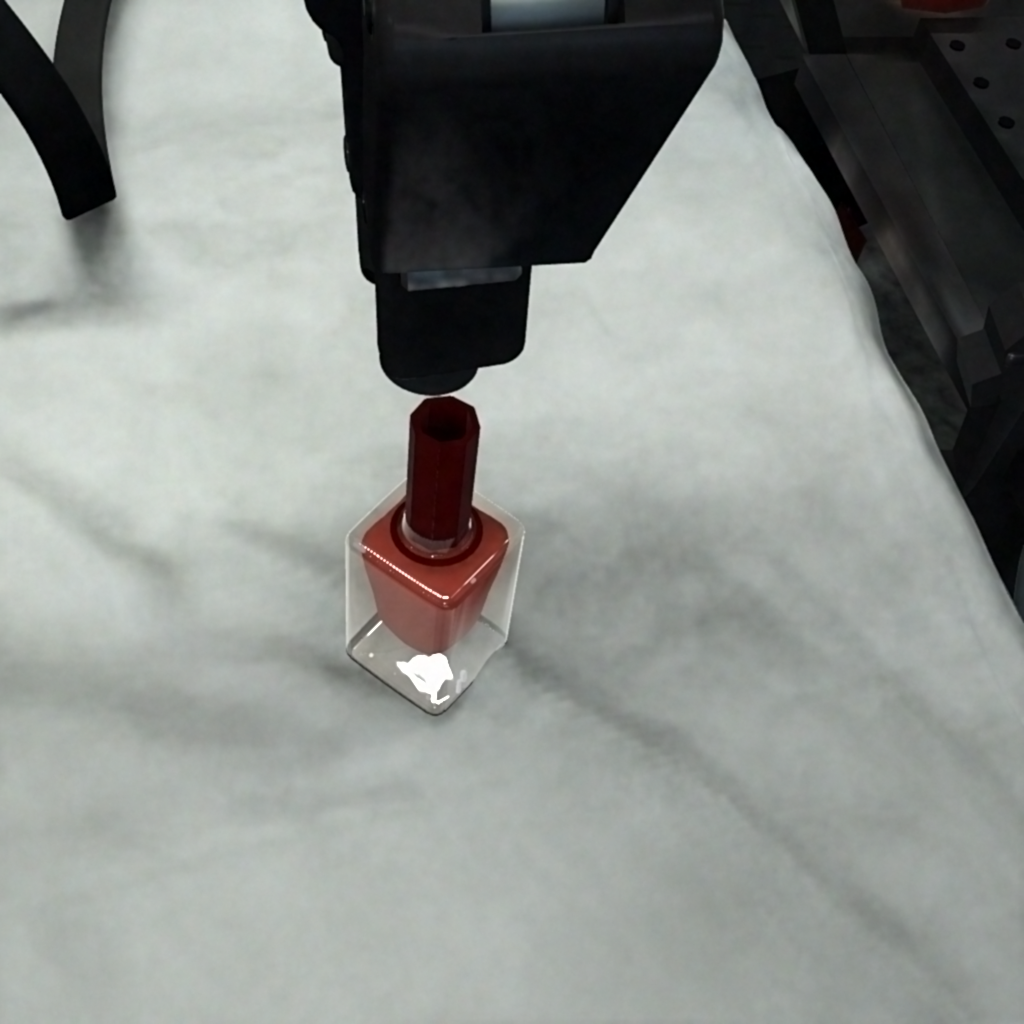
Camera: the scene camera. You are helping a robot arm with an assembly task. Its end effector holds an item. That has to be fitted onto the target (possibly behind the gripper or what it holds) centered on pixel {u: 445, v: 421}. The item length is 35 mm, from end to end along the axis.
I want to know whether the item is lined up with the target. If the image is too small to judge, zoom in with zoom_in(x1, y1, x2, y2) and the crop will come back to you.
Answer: zoom_in(330, 330, 520, 520)
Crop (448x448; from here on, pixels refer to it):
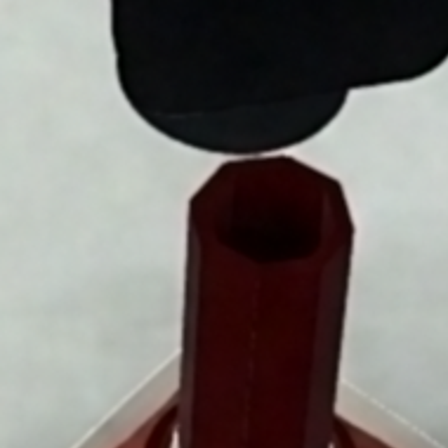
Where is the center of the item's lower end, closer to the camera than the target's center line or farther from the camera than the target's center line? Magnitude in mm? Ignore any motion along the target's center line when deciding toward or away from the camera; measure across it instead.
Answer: Closer, 1 mm
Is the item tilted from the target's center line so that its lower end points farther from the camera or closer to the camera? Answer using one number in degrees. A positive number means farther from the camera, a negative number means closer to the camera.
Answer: 0.0
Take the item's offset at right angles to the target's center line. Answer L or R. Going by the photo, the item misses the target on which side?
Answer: L
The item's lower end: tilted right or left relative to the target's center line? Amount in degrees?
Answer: Left, 0.8°
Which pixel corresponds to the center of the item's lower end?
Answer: (234, 70)
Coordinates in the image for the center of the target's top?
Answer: (271, 215)
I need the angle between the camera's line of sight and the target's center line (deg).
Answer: 41.2°
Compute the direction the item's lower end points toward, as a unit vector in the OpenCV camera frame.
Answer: [-0.11, 0.60, 0.79]
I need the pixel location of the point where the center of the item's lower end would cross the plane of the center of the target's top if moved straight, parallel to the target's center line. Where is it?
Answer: (224, 218)
